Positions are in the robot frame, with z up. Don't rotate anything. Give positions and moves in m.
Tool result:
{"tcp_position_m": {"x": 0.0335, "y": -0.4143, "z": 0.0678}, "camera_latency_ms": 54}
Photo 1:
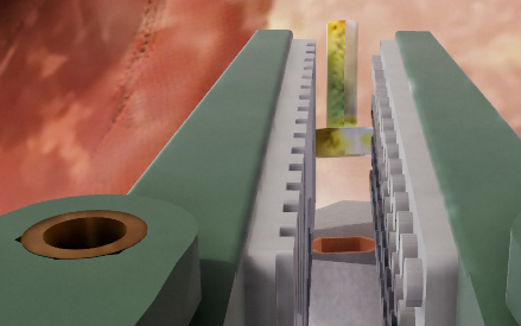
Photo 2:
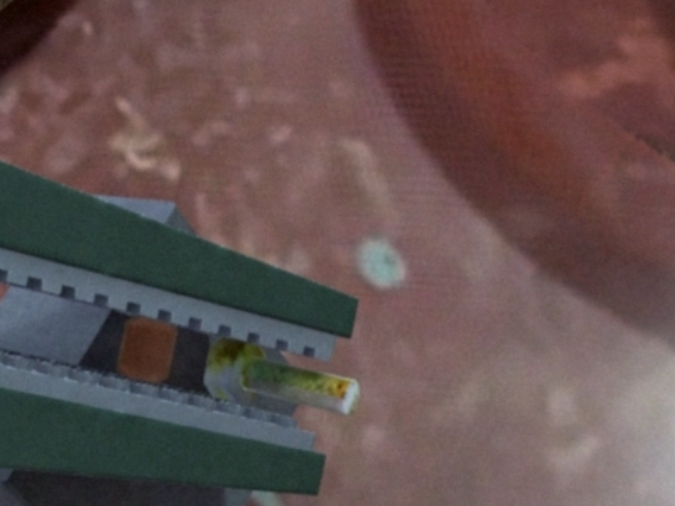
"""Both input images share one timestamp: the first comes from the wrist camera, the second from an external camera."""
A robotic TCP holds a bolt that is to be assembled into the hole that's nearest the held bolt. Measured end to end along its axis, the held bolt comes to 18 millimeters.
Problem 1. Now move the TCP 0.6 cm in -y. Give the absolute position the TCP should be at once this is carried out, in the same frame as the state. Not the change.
{"x": 0.0335, "y": -0.4203, "z": 0.0678}
